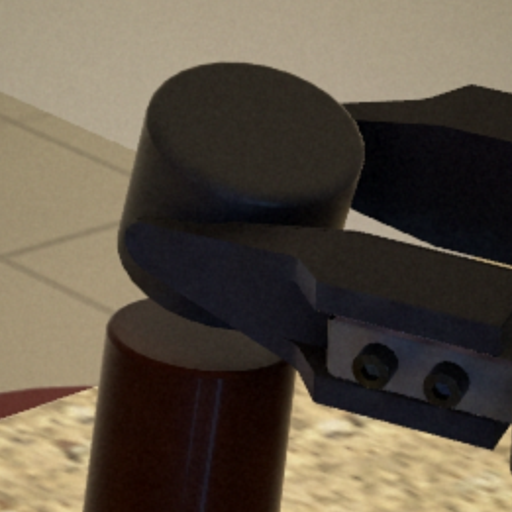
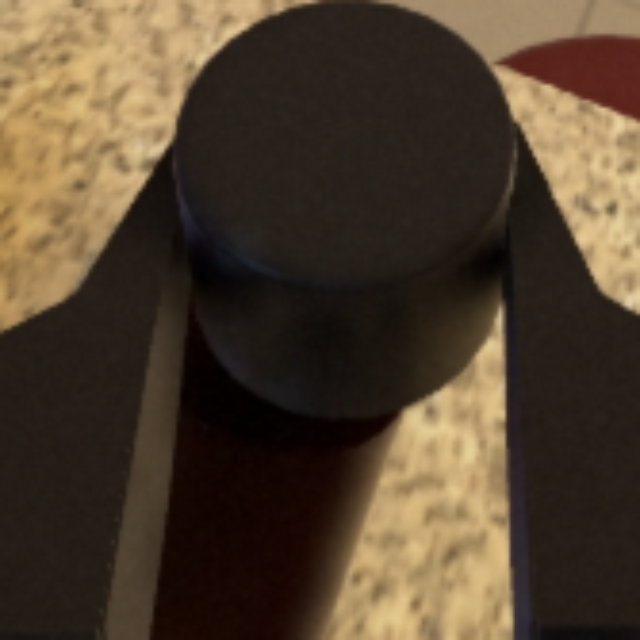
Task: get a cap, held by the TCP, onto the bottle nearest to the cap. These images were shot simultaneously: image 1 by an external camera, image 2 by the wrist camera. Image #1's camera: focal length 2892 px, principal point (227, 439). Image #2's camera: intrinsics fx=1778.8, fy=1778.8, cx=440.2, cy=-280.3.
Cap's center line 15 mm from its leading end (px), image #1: (244, 176)
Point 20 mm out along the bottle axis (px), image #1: (218, 203)
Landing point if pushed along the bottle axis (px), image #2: (325, 338)
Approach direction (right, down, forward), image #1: [-0.11, 0.89, 0.44]

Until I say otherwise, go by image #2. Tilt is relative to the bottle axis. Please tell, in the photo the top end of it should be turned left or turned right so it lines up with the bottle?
right

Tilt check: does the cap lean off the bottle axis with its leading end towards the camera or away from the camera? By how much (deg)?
15.2 deg away
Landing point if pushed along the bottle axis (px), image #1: (214, 322)
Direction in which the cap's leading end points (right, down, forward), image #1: [-0.20, 0.70, 0.68]
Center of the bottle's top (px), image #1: (203, 332)
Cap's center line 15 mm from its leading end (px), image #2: (346, 184)
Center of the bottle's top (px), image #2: (286, 332)

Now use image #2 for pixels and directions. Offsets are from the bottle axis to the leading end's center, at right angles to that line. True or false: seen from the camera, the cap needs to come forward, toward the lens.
True

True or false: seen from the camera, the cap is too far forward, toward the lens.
False
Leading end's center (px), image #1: (223, 256)
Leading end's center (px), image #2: (348, 268)
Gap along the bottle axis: 10.4 mm
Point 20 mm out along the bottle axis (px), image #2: (330, 193)

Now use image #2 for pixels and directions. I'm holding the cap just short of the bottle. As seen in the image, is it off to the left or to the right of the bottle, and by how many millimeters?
To the right, 4.0 mm

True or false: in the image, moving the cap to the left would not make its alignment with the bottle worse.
True
